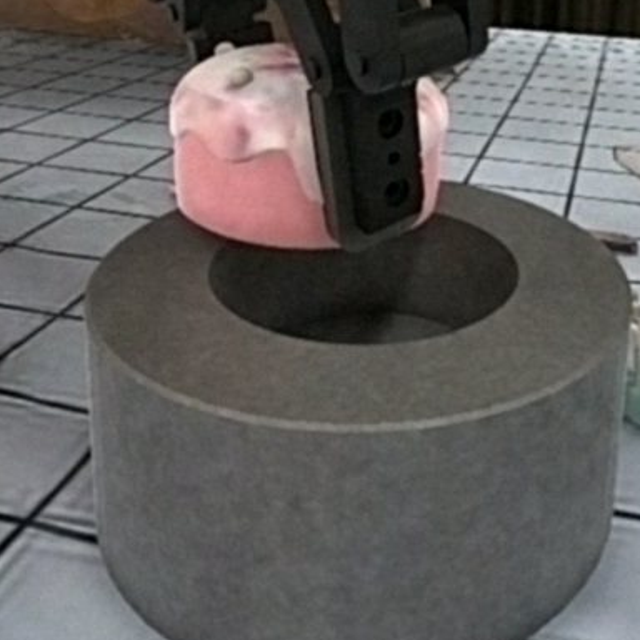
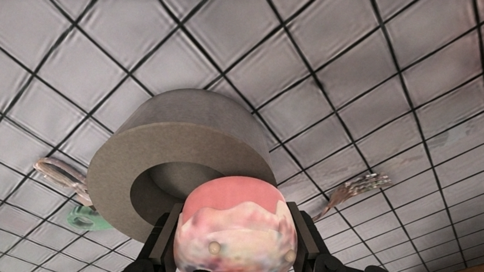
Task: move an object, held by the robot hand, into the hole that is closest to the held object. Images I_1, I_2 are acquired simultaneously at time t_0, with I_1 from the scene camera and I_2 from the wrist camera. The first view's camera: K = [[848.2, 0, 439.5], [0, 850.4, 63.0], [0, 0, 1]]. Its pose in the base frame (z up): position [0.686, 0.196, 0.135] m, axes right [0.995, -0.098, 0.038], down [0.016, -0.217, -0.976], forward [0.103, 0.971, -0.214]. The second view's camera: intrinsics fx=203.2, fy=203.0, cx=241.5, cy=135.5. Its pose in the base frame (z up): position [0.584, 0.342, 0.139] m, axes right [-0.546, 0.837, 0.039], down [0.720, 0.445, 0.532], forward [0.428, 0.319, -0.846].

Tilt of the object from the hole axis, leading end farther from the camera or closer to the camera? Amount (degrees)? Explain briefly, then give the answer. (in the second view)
Leading end at (235, 209)
30 mm back along its center line: (236, 258)
If it were straight, that would be at (236, 257)
The difference has a component of 1.4 px farther from the camera
At about 1.05 px/mm, that's 1.4 / 1.05 = 1.3 mm
Its rear end leans asin(1.3 / 30) = 2° that way, so its leading end points closer to the camera
Answer: 2° closer

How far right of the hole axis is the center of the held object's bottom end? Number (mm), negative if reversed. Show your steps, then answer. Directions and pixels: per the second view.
Leading end at (235, 209), hole at (186, 203)
Gap along the axis ≈ 3.1 mm
Pushed straight in, it lands at (235, 205)
Its miss has a component of 48.6 px right
Scale that way ≈ 1.55 px/mm
Offset = 48.6 / 1.55 = 31.4 mm
Answer: 31.4

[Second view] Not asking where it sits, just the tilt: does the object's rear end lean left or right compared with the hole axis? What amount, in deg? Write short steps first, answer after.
Leading end at (235, 209)
30 mm back along its center line: (236, 258)
If it were straight, that would be at (236, 257)
The difference has a component of 0.7 px right
At about 1.91 px/mm, that's 0.7 / 1.91 = 0.4 mm
Its rear end leans asin(0.4 / 30) = 1° that way, so its leading end points left
Answer: 1° right
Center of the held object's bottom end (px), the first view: (308, 202)
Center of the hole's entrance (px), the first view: (366, 262)
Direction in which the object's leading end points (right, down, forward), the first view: [-0.07, 0.98, 0.18]
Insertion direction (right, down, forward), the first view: [-0.04, 0.98, 0.21]
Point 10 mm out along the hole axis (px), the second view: (183, 216)
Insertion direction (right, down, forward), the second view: [-0.04, -0.53, 0.85]
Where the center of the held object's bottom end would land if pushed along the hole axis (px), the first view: (308, 214)

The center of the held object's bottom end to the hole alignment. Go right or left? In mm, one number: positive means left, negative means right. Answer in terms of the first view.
-13.8

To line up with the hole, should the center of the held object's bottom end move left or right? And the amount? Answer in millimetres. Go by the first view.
13.8 mm right

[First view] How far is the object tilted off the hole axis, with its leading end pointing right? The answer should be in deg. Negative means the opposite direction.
-2

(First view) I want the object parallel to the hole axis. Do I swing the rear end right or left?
Left
